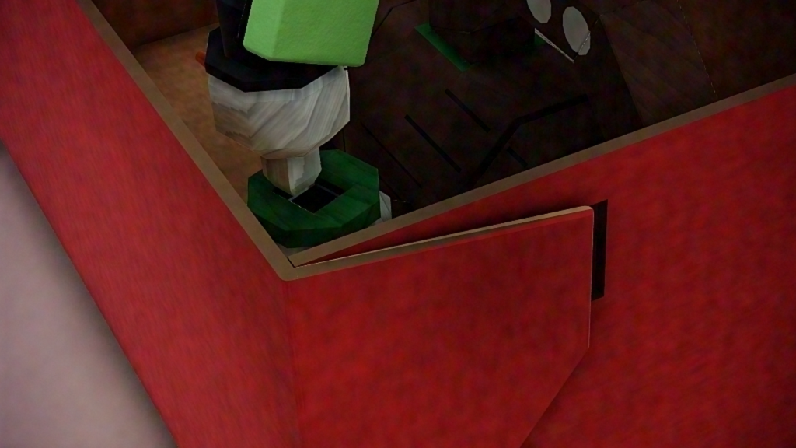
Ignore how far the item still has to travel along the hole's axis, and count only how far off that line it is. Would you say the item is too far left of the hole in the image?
Yes

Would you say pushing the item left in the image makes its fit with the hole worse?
Yes

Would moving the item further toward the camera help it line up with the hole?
No

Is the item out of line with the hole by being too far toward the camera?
Yes
